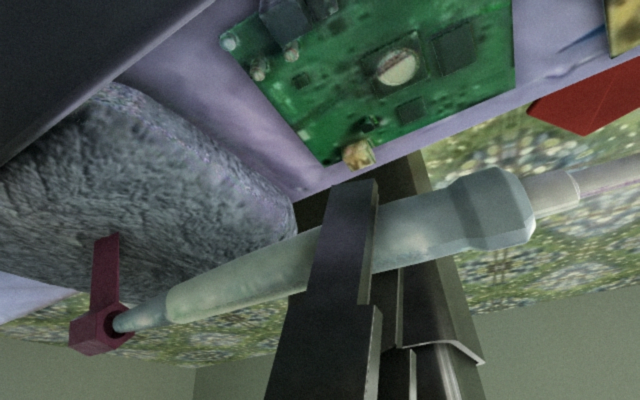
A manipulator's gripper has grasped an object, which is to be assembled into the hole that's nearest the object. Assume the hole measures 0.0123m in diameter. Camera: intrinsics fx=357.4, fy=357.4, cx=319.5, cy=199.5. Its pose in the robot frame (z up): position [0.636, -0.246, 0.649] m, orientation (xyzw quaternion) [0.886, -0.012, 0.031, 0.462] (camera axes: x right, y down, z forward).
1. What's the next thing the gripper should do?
Tilt the object's back end 4 degrees closer to the camera, pivoting on its leading end. Then push it straight in.
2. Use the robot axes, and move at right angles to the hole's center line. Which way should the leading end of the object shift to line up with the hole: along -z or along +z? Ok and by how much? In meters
0.000 m
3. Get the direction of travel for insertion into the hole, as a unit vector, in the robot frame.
[-0.87, -0.50, 0.00]
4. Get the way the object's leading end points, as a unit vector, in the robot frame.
[-0.90, -0.44, 0.04]
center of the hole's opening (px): (116, 324)
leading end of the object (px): (120, 323)
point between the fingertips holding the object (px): (370, 214)
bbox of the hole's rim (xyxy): [103, 310, 129, 338]
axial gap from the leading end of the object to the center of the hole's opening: 0.002 m
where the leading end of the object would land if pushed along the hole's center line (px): (117, 324)
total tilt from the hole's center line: 4 degrees
